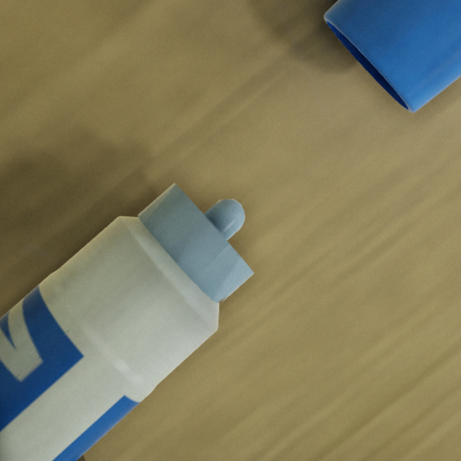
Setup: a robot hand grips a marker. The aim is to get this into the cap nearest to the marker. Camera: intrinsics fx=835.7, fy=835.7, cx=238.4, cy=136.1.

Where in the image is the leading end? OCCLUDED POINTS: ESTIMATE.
(240, 204)
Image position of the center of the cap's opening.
(367, 65)
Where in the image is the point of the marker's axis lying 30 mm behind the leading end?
(38, 384)
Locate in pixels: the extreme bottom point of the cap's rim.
(408, 110)
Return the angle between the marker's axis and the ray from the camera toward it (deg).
86°
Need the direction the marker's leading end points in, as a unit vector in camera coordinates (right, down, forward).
[0.75, -0.66, 0.11]
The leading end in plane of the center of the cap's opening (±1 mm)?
no
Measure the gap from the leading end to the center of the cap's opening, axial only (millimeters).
21.6 mm
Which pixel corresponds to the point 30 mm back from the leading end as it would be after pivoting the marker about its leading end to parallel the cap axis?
(54, 372)
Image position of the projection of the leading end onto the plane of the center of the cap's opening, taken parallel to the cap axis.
(381, 76)
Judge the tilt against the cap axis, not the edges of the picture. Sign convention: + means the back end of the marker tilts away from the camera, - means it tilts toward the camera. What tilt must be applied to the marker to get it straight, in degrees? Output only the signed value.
+12
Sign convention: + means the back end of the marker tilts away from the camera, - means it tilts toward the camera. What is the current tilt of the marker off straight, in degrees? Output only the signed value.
-12
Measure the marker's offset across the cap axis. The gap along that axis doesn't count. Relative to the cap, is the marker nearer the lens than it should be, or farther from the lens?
Nearer
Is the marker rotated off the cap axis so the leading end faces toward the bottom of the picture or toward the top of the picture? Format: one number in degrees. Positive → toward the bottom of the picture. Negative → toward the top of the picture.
1
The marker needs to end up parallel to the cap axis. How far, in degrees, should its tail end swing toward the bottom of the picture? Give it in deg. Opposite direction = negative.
1
